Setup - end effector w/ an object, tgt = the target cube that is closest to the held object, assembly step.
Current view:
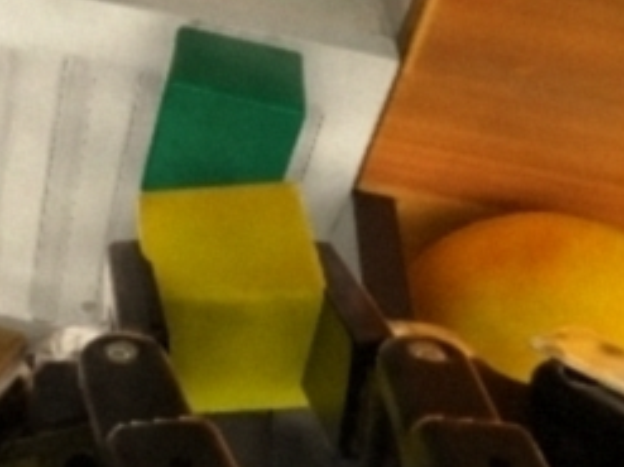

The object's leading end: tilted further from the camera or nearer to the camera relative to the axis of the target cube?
nearer

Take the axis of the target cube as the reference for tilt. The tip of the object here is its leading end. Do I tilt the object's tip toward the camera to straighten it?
No.

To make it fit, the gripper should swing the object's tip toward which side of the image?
Right

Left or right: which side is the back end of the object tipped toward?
Right

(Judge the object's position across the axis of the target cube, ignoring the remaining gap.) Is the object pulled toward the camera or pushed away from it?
pushed

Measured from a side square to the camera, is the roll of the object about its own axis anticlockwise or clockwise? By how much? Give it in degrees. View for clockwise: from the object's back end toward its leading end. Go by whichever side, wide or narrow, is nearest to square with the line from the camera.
9° clockwise

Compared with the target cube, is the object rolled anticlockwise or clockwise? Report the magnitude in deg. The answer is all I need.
14° anticlockwise

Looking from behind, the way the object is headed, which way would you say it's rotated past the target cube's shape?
Counterclockwise.

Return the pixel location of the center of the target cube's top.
(219, 157)

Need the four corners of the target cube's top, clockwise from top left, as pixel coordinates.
(166, 80), (309, 114), (267, 227), (137, 196)

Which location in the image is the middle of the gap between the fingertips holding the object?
(218, 282)

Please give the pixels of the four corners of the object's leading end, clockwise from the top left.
(136, 188), (297, 177), (286, 293), (141, 302)

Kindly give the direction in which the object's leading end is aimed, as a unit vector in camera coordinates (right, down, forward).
[0.00, -0.66, 0.75]

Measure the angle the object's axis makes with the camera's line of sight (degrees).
43

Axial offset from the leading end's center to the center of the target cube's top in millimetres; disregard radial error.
26 mm

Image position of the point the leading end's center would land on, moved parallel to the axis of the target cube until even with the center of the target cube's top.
(221, 172)
